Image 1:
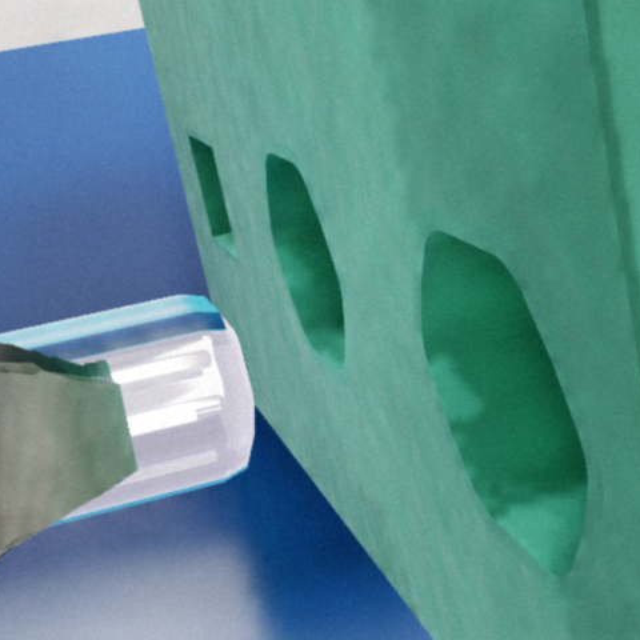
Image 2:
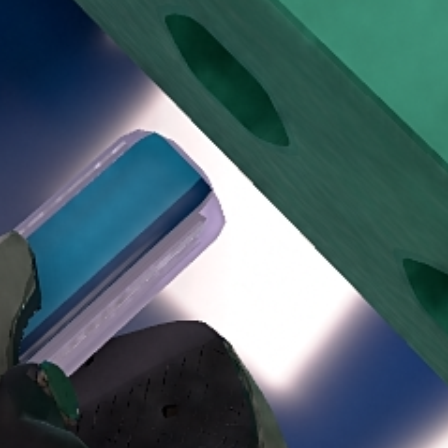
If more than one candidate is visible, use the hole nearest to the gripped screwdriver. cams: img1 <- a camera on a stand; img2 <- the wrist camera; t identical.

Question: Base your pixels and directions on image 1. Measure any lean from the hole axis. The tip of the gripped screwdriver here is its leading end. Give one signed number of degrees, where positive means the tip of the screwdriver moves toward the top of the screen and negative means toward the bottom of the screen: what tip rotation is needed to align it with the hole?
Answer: 4
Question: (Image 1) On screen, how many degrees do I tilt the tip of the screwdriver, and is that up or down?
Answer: 4°, up
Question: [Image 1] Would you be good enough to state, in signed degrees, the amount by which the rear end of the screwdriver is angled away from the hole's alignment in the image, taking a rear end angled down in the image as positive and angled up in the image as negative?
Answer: -4°
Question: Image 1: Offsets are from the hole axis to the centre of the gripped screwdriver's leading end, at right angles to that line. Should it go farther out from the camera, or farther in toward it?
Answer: Farther out from the camera, 0.9 mm.
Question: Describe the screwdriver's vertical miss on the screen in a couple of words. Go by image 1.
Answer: Too far down
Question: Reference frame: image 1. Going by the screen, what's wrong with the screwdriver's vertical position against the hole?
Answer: It's low
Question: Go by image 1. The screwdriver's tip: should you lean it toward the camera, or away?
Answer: toward
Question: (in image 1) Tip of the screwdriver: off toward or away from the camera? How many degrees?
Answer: Away, 2°
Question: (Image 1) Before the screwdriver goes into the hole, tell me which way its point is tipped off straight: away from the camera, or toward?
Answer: Away
